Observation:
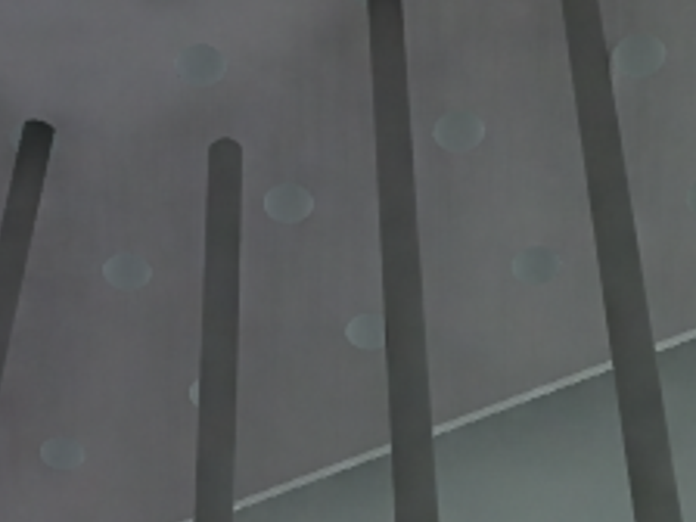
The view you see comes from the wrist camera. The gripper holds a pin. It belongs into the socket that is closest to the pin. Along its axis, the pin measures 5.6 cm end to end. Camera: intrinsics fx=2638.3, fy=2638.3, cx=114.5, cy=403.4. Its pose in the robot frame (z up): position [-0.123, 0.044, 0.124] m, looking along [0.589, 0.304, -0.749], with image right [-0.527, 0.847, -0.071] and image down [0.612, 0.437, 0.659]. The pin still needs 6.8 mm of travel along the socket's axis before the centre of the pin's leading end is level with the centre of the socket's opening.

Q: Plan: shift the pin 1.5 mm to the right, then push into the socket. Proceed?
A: Not yet. That move goes the wrong way. Swing the pin's tail end 2.8° nearer to the camera, pivoting on its leading end. Move the pin 1.5 mm to the left. Then push it straight in.
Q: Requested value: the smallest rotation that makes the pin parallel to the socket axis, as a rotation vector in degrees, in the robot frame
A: [3, -2, 0]
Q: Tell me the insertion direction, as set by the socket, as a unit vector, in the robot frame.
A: [0.00, 0.00, -1.00]
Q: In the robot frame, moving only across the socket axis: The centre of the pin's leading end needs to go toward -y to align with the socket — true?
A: yes
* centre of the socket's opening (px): (200, 65)
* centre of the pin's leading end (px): (225, 144)
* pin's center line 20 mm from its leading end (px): (216, 433)
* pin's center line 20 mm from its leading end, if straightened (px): (207, 416)
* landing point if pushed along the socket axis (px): (230, 65)
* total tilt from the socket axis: 3.1°
